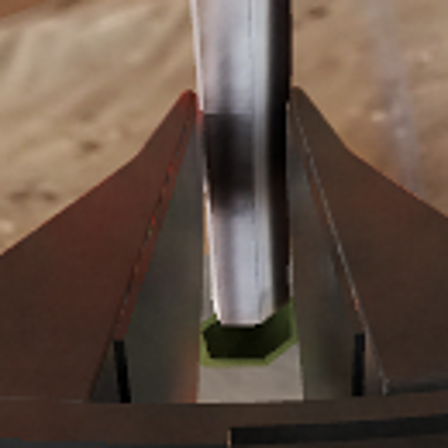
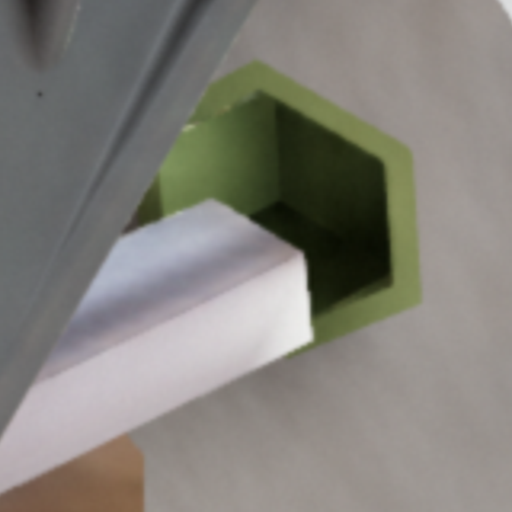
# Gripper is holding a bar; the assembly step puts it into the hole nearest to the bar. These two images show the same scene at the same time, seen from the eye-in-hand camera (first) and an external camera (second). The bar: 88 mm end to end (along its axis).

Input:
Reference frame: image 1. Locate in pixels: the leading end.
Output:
(251, 307)
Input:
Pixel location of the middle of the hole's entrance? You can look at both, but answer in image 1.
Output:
(251, 330)
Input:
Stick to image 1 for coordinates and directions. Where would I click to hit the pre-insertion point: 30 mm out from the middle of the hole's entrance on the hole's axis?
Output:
(247, 203)
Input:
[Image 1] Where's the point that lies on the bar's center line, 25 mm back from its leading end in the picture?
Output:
(246, 207)
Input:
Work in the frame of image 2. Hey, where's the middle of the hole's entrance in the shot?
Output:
(272, 212)
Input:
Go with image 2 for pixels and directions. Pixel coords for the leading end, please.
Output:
(232, 279)
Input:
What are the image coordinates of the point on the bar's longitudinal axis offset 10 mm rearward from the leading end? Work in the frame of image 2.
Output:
(108, 335)
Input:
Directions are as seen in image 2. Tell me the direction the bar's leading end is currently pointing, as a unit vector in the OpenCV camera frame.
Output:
[0.58, -0.34, 0.74]
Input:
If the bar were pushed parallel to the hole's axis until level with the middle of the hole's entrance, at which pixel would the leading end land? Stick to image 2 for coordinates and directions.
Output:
(265, 262)
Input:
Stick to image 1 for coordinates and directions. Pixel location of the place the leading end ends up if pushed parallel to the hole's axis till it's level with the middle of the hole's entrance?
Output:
(251, 317)
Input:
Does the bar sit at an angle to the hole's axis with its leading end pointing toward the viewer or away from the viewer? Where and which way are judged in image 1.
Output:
Away
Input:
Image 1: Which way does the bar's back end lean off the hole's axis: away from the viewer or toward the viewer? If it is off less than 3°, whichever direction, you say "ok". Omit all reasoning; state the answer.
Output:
Toward
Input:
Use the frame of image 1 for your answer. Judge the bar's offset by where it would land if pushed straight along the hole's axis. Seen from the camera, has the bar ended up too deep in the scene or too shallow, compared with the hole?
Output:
Too deep
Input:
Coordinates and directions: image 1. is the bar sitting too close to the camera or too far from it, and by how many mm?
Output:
too far from the camera, 3.4 mm
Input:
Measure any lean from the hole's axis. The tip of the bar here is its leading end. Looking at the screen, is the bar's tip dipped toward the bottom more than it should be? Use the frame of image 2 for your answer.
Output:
Yes
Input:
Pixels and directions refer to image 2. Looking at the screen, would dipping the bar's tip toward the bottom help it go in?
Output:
No
